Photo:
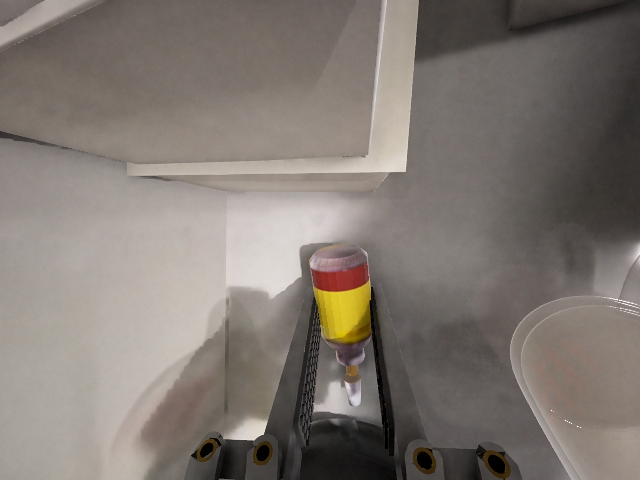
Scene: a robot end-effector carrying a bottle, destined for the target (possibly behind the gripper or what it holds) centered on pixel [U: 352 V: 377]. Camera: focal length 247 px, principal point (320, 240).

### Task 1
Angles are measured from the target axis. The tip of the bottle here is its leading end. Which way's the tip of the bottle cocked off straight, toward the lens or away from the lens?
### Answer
Away
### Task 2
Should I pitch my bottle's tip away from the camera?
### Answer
No.
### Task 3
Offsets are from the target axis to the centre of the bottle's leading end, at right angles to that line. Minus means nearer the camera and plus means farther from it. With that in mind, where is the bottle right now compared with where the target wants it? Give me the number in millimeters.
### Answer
+4 mm
